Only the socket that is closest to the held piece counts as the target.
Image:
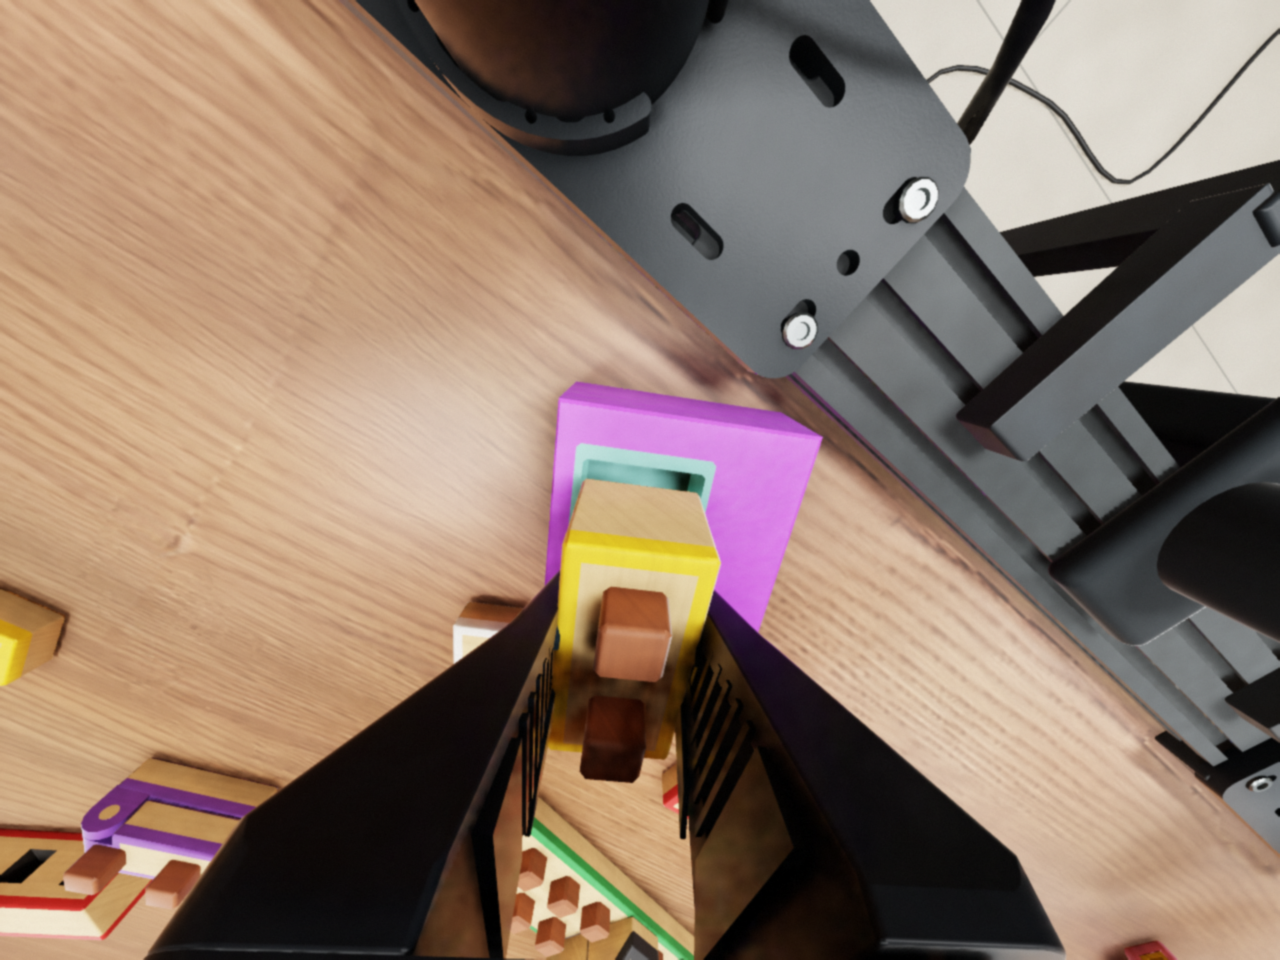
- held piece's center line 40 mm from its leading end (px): (621, 703)
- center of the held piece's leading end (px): (626, 579)
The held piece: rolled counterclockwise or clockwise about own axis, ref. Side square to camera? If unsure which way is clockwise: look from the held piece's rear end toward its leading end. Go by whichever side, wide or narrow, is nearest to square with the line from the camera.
clockwise
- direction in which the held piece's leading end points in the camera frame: [0.00, -0.40, 0.91]
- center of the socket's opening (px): (628, 565)
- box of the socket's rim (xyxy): [564, 458, 706, 652]
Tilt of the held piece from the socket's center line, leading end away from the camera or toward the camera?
toward
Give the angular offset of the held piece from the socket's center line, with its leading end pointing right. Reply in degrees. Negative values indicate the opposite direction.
0
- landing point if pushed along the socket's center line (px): (627, 564)
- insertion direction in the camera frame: [-0.01, -0.37, 0.93]
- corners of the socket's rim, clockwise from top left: (583, 458), (706, 475), (665, 652), (564, 641)
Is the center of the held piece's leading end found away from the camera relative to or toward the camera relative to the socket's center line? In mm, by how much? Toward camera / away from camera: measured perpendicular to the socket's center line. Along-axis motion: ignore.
toward, 0.7 mm
